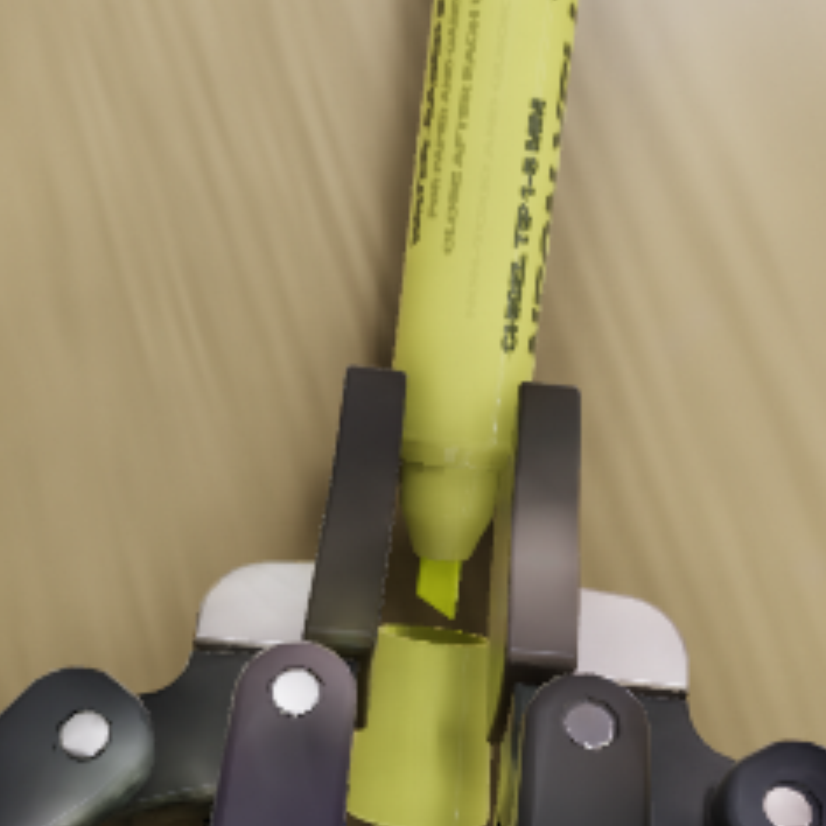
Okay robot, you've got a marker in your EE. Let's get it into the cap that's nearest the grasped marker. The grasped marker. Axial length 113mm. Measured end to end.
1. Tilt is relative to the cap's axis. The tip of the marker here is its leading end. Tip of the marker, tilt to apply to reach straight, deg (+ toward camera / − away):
8°

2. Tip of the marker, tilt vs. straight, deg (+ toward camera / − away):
-8°

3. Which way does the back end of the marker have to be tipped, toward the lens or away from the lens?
Away from the lens
